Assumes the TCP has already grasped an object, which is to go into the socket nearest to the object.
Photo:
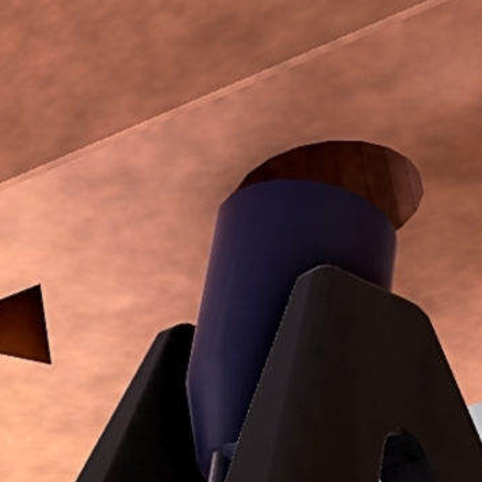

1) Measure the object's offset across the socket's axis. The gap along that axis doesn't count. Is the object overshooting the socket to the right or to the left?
left
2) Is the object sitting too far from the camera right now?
No
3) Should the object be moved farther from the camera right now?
Yes
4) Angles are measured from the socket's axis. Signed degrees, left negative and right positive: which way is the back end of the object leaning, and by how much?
-15°
